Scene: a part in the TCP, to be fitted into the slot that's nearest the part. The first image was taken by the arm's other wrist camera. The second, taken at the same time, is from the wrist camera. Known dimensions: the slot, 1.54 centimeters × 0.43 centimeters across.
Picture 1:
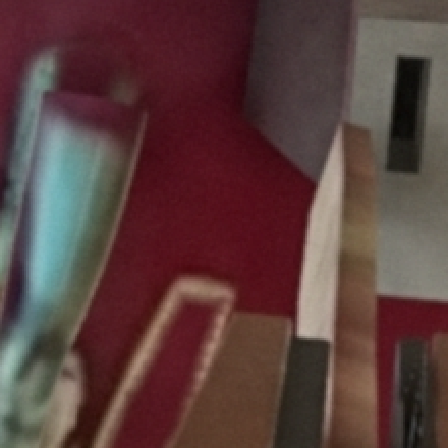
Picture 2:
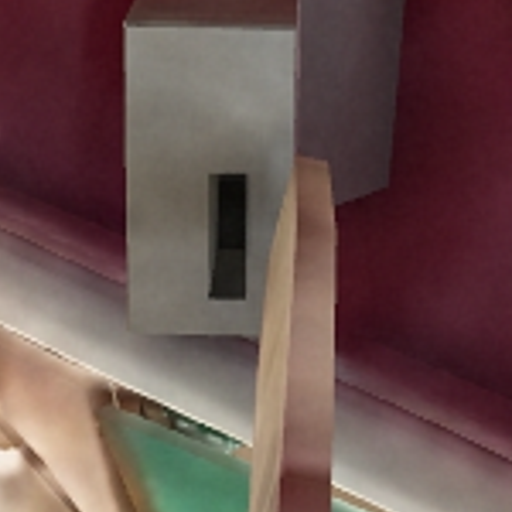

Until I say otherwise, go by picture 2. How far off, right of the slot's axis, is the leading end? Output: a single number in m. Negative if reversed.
0.0075

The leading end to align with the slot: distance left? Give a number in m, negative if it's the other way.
0.0075

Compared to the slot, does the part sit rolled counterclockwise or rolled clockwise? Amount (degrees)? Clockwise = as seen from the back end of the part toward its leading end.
13° clockwise

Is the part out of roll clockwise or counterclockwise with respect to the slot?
Clockwise

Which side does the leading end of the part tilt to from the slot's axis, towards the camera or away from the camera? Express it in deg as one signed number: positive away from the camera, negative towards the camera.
-1

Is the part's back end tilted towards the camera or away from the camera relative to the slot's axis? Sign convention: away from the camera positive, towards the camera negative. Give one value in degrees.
1

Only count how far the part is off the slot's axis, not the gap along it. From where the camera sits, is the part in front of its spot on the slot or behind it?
in front

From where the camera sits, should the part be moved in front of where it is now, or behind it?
behind
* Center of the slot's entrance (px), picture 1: [408, 115]
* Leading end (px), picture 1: [340, 169]
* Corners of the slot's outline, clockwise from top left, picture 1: [396, 55], [431, 58], [419, 174], [385, 171]
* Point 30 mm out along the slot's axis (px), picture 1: [416, 187]
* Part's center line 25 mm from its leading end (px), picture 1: [338, 233]
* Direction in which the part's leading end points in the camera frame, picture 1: [0.15, -0.26, 0.95]
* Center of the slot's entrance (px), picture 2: [227, 236]
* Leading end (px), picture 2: [298, 209]
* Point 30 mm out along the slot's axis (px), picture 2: [211, 348]
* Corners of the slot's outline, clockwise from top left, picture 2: [209, 172], [247, 173], [246, 299], [208, 298]
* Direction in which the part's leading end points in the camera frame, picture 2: [0.04, -0.27, 0.96]
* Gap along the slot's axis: 0.0067 m
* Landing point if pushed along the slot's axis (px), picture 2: [298, 189]
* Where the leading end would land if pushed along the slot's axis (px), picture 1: [340, 154]

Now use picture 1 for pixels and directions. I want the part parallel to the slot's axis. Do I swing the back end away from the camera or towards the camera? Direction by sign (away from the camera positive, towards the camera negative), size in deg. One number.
1

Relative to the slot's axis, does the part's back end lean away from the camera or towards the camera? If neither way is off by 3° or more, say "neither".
neither

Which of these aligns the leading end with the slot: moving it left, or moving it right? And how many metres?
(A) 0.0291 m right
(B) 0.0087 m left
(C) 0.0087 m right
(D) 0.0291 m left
C

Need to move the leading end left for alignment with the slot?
No
